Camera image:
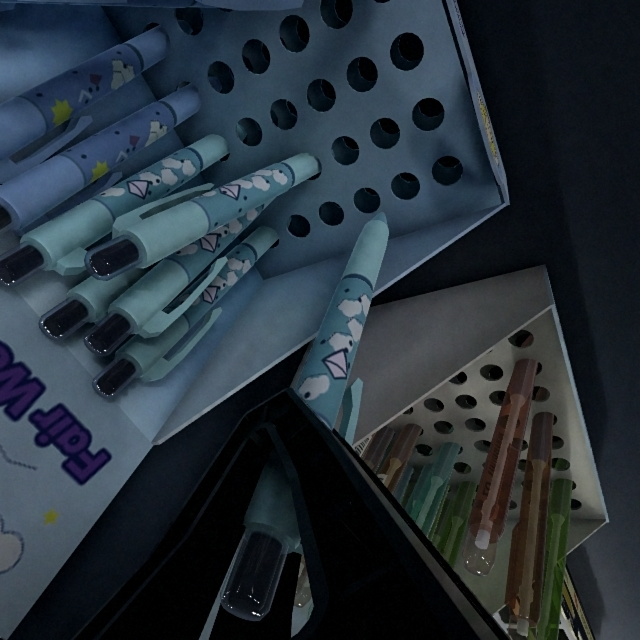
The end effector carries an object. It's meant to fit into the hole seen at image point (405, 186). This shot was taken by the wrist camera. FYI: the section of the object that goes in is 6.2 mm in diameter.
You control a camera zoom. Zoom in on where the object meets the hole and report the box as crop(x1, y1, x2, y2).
crop(320, 140, 450, 270)
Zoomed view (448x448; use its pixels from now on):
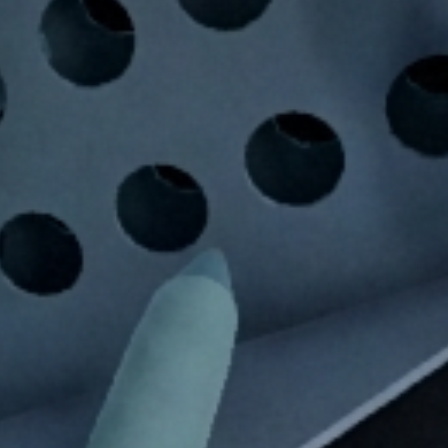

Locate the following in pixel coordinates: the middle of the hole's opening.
(293, 161)

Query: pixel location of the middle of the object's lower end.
(214, 257)

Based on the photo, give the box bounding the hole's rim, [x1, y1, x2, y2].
[243, 111, 344, 208]

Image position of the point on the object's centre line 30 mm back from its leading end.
(165, 395)

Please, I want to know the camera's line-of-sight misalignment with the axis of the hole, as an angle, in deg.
21.9°

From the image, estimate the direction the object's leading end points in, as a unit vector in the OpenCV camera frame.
[0.26, -0.61, 0.75]

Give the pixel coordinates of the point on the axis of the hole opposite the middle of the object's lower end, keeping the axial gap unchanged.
(274, 224)

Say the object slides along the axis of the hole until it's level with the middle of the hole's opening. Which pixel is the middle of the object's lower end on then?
(237, 192)

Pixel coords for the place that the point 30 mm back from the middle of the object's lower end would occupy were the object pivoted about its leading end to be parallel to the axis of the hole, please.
(166, 388)

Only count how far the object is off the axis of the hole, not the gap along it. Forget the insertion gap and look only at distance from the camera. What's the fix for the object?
Move it toward the camera.

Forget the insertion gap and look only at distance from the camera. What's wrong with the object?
Too far from the camera.
